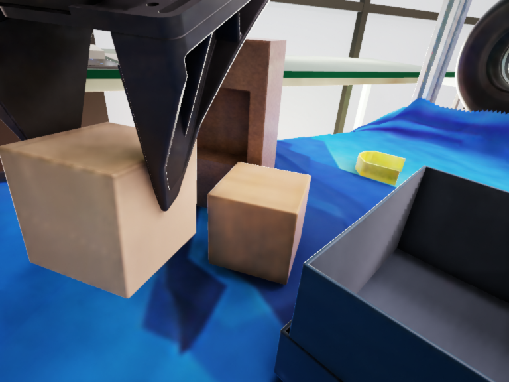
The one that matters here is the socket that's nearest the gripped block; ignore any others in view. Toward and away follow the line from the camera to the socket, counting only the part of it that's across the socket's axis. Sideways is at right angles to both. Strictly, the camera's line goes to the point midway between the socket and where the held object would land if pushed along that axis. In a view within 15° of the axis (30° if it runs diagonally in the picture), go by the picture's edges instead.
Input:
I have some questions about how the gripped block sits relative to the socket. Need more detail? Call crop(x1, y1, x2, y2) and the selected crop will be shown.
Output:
crop(10, 20, 310, 320)
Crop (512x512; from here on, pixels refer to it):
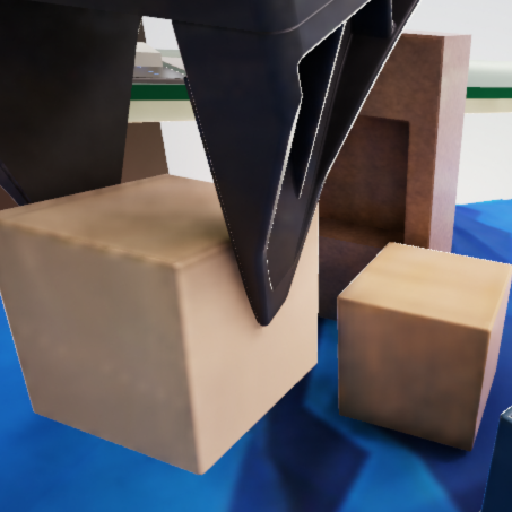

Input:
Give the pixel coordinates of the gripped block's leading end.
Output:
(244, 270)

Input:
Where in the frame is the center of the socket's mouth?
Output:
(345, 181)

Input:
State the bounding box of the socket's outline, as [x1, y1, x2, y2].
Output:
[284, 105, 409, 252]

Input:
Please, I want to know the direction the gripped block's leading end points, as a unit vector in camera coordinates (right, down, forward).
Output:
[0.33, -0.37, 0.87]

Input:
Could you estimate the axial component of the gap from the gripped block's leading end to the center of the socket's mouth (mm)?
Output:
86 mm

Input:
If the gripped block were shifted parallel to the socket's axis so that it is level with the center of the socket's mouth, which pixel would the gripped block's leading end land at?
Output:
(352, 200)

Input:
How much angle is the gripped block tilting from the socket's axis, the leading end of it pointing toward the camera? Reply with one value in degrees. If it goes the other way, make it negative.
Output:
-2

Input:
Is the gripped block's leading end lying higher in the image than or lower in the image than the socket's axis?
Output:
lower

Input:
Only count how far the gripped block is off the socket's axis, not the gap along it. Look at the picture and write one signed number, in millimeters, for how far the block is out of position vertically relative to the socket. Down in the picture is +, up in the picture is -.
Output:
+9 mm

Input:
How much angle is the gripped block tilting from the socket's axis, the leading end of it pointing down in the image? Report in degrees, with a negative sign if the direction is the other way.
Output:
4

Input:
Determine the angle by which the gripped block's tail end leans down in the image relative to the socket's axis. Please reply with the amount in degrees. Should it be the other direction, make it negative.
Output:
-4

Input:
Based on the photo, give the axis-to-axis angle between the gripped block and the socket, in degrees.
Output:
4°
